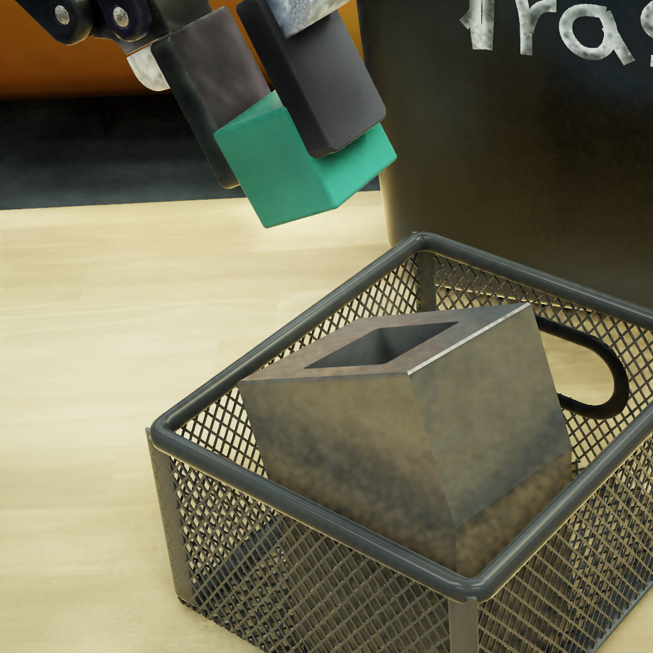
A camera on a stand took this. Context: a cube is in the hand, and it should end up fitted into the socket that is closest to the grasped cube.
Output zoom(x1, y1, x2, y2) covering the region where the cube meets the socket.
zoom(150, 0, 540, 390)
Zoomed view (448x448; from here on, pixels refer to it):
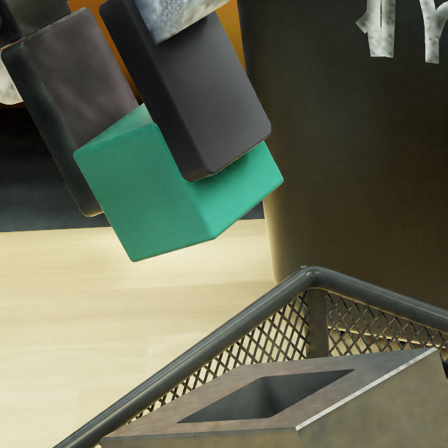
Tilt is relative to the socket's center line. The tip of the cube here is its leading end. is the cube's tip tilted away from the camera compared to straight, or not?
yes
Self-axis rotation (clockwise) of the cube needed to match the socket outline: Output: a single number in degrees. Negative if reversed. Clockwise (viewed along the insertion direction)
1.5
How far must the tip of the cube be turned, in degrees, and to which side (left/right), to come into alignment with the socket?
11.1 degrees, left
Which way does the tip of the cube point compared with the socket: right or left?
Right
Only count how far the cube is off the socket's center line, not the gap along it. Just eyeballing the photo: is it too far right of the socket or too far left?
It's too far left.
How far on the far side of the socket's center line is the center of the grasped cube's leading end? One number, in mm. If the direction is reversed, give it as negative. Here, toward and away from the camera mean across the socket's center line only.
7.6
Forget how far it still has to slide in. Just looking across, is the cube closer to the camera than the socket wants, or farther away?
farther away
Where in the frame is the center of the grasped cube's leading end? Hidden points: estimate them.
(208, 223)
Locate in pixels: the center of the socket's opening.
(265, 396)
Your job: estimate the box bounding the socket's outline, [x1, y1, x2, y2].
[173, 368, 357, 423]
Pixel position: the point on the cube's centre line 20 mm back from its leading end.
(161, 135)
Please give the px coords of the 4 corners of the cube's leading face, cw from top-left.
(130, 265), (202, 207), (287, 181), (215, 240)
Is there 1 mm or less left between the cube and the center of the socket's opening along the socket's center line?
no
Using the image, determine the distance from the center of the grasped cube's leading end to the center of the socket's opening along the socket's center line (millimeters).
35.7 mm
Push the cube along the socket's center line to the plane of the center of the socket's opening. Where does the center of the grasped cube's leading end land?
(259, 389)
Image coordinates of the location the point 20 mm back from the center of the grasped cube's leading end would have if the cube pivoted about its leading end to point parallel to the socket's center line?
(179, 127)
